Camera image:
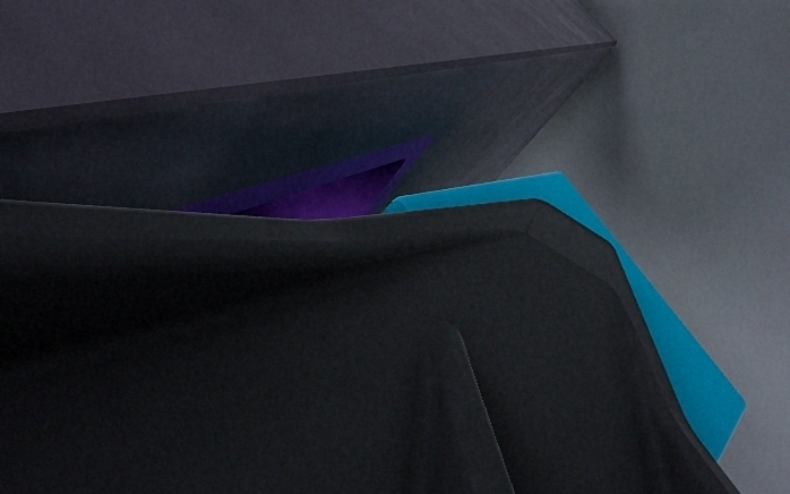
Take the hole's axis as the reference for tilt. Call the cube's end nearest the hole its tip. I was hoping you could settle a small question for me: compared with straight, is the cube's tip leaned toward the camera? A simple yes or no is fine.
No

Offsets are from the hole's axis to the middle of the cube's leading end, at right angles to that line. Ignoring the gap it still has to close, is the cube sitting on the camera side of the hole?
Yes

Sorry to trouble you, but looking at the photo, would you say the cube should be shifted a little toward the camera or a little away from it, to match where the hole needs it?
away

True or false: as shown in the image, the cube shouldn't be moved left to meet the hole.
False

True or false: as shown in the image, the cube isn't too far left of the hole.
True

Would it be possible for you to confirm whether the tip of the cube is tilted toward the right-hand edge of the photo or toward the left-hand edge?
It is tilted toward the right-hand edge.

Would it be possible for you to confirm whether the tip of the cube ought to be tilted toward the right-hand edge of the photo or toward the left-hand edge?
It ought to be tilted toward the left-hand edge.

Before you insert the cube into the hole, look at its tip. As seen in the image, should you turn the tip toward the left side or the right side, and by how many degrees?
The left side, 6.6 degrees
